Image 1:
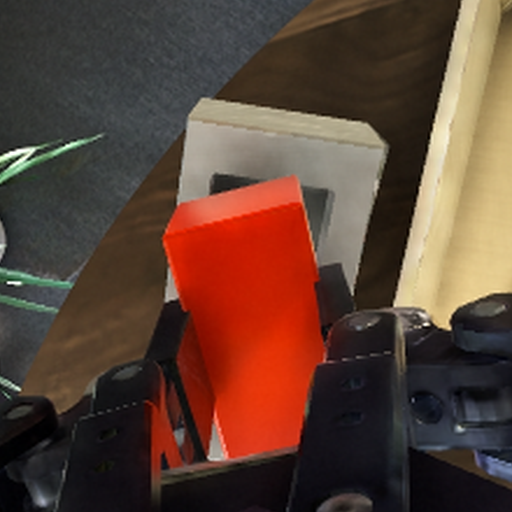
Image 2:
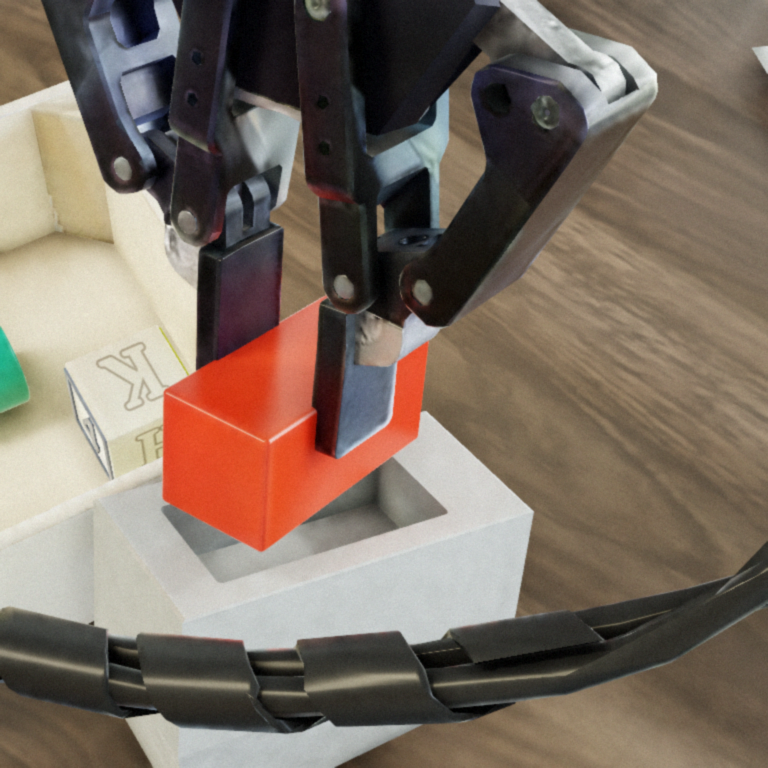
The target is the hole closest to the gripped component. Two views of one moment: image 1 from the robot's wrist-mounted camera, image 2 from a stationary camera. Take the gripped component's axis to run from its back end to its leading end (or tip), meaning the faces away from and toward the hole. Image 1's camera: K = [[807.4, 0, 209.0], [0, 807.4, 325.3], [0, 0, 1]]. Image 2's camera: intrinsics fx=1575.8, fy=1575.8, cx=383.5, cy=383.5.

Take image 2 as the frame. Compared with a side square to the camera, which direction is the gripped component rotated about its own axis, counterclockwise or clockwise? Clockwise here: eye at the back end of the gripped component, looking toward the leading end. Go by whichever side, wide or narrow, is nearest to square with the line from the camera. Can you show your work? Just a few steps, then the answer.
Across its leading end, its midline runs from [246, 444] to [344, 495]
Square to the camera, that would run from [231, 464] to [357, 473]
So it's rolled about 36° clockwise
So: Clockwise
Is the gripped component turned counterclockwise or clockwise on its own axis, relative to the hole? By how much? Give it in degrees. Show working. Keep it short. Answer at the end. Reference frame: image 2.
Across its leading end, its midline runs from [246, 444] to [344, 495]
Matched to the hole, that would run from [265, 436] to [326, 504]
So it's rolled about 23° counterclockwise
So: 23° counterclockwise
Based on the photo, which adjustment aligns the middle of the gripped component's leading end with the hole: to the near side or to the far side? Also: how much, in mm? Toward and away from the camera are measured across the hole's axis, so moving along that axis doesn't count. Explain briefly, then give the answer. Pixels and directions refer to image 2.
Image 2: leading end at [294, 469], hole at [305, 510]
Image 1: leading end at [265, 306], hole at [253, 298]
Let g be the gap along the axis, d the offset away from image 2's camera, and s the offset to the right in image 2
s ≈ -3.3 mm
In image 2 it looks 9.3 mm out along the axis: 0.8 g + 0.6 d = 9.3
In image 1 it looks 2.9 mm across the axis (right is positive): 0.8 d - 0.61 s = 2.9
Solving: g = 10.8 mm, d = 1.1 mm
So: 1.1 mm to the near side
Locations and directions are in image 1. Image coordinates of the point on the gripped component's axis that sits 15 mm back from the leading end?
[264, 328]
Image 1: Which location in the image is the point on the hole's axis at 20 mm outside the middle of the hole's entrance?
[251, 326]
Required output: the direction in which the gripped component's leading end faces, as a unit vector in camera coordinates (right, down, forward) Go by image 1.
[0.08, -0.36, 0.93]
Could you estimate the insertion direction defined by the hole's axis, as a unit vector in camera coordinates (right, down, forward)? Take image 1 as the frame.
[0.07, -0.37, 0.93]
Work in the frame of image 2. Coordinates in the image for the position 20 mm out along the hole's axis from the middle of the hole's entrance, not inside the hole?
[311, 440]
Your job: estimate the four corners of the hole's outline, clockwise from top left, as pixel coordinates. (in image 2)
[158, 507], [382, 445], [449, 513], [218, 584]
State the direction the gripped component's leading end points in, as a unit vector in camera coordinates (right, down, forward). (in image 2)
[-0.09, 0.84, 0.54]
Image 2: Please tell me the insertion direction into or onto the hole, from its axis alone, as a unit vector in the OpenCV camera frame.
[-0.09, 0.84, 0.53]
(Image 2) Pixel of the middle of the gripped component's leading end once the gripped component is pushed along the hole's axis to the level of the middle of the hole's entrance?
[292, 506]
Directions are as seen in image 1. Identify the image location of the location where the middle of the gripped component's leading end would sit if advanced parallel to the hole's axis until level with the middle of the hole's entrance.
[265, 291]
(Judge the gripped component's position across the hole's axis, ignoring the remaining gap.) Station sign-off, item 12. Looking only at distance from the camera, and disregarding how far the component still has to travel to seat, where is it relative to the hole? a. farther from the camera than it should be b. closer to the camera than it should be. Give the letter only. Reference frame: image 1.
b
